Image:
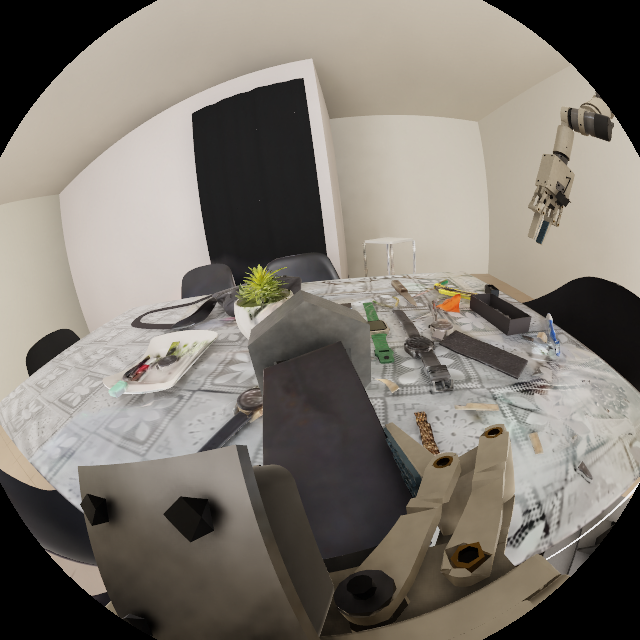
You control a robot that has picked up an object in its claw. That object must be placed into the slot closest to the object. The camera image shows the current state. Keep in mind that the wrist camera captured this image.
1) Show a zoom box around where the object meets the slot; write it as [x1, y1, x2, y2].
[80, 220, 450, 590]
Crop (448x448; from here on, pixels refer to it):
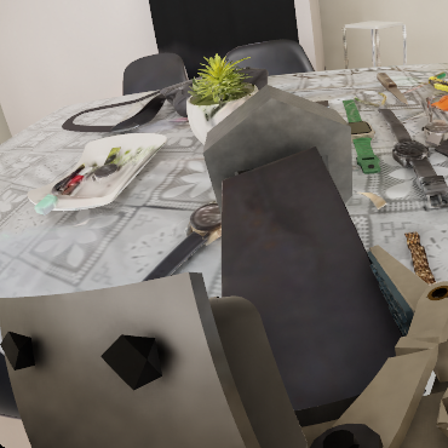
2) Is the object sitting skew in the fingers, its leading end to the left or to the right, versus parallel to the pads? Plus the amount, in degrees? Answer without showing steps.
0 deg
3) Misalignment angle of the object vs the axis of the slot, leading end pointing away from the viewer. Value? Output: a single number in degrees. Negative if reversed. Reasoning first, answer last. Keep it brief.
If it were straight, the object would be seen about 32° from end-on
It's seen about 37° from end-on
Its rear end leans 37 - 32 = 5° away from the viewer, so its leading end points toward the viewer
So: -5
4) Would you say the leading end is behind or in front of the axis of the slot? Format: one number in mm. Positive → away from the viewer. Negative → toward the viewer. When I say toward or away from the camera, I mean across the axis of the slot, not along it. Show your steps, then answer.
Leading end at [273, 175], slot at [283, 177]
Gap along the axis ≈ 12.5 mm
Pushed straight in, it lands at [271, 166]
Its miss has a component of 13.6 px toward the viewer
Scale that way ≈ 1.19 px/mm
Offset = 13.6 / 1.19 = 11.4 mm
So: -11.4
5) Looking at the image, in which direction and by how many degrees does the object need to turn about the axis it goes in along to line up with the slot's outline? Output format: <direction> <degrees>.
clockwise 13
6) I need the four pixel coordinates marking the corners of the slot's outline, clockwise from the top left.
[234, 172], [327, 155], [329, 181], [240, 198]
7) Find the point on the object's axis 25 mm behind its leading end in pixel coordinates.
[278, 200]
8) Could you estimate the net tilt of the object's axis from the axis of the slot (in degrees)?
5
